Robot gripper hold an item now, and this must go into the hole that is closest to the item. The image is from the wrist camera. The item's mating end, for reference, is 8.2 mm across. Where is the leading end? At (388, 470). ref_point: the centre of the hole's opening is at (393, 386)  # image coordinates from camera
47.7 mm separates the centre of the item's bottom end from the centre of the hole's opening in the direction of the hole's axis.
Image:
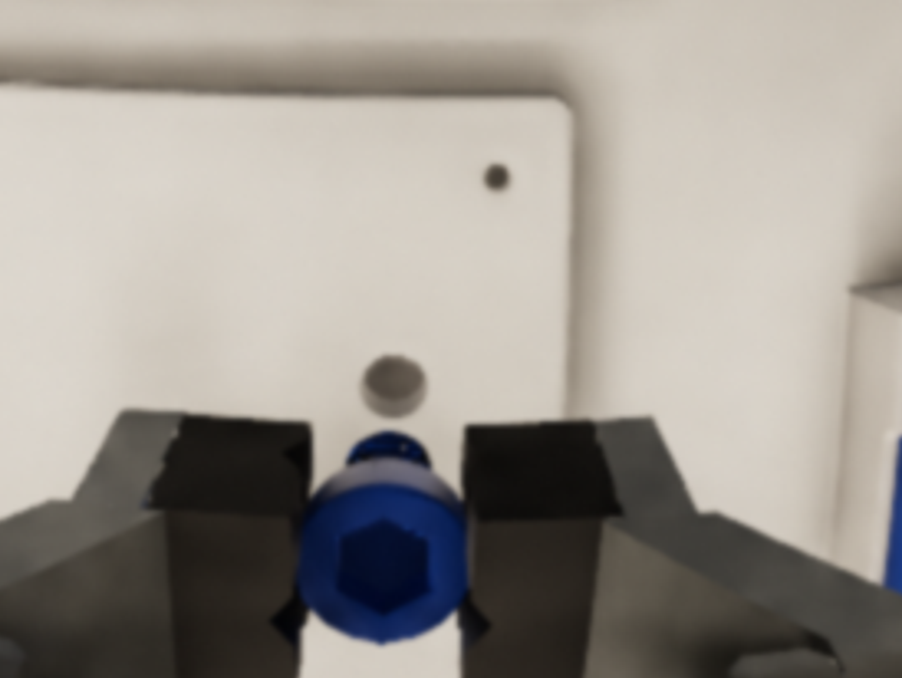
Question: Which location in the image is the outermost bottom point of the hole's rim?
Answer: (393, 417)
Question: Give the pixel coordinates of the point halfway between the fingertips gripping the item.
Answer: (386, 488)
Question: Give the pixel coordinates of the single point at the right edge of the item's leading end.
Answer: (432, 470)
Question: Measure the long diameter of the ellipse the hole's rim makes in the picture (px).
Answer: 66 px
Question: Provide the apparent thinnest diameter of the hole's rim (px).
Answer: 61 px
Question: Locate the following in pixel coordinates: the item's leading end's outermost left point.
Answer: (344, 470)
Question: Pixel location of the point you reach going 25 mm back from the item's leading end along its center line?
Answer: (383, 553)
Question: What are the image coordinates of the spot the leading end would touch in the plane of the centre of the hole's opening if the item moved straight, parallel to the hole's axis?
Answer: (391, 358)
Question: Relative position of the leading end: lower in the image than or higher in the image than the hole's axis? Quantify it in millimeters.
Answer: Higher, 4 mm
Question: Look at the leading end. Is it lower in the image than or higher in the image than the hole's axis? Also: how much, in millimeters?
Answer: Higher, 4 mm
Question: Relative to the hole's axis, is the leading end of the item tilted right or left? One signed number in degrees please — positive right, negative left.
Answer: 0
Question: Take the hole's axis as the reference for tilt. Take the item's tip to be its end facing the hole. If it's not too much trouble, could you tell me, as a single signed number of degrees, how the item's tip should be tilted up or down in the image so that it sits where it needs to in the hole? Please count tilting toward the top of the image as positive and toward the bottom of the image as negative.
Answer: +4°
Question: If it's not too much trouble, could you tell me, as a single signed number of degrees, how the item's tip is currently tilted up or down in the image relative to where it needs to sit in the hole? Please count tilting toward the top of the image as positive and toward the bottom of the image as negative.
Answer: -4°
